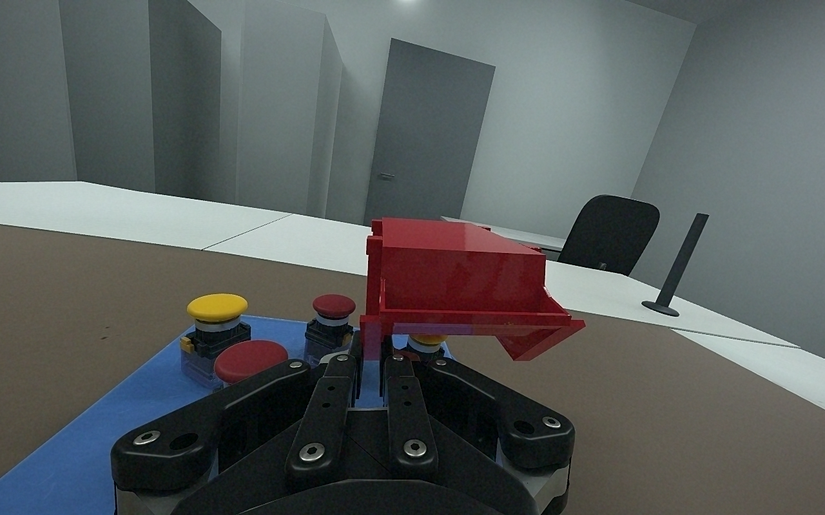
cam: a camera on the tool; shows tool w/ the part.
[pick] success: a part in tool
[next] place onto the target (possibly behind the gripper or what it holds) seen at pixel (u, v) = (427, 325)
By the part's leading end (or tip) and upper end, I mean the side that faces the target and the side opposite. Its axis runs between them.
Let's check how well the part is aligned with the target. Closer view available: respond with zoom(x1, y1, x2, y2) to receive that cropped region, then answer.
zoom(360, 210, 610, 460)
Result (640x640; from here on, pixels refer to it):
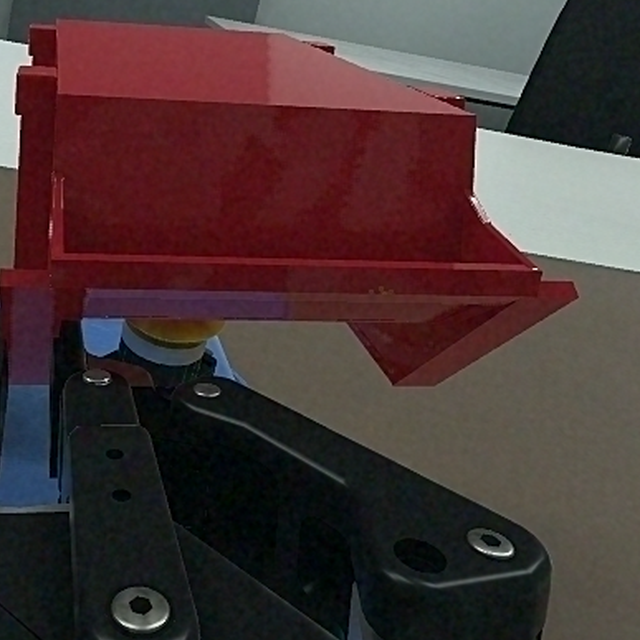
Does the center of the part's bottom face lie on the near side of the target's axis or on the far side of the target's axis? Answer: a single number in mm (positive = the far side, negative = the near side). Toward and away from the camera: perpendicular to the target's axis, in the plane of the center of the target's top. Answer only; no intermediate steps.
-2
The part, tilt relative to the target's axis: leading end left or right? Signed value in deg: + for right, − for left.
7
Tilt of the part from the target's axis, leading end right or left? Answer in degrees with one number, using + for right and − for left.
7
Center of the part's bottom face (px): [181, 264]
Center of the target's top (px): [173, 296]
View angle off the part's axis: 65 deg
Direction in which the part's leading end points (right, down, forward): [-0.08, 0.97, 0.24]
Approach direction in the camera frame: [-0.19, 0.95, 0.25]
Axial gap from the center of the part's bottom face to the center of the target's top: 14 mm
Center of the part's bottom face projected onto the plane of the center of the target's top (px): [172, 299]
